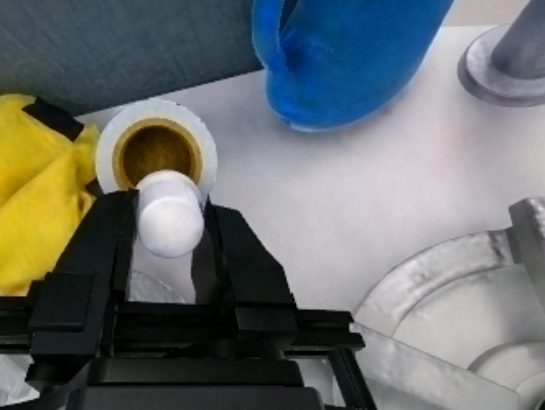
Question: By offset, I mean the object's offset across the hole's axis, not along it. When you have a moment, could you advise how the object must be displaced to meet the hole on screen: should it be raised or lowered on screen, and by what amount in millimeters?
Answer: Raised, 14.0 mm
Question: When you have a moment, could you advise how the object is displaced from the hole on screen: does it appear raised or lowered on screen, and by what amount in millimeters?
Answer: Lowered, 14.0 mm
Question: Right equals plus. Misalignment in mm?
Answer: 2.8 mm
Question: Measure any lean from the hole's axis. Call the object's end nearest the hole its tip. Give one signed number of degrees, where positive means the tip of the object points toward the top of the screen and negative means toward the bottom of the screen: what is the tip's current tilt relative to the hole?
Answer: 6
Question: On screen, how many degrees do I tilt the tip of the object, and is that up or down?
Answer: 6°, down
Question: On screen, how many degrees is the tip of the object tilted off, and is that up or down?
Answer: 6°, up
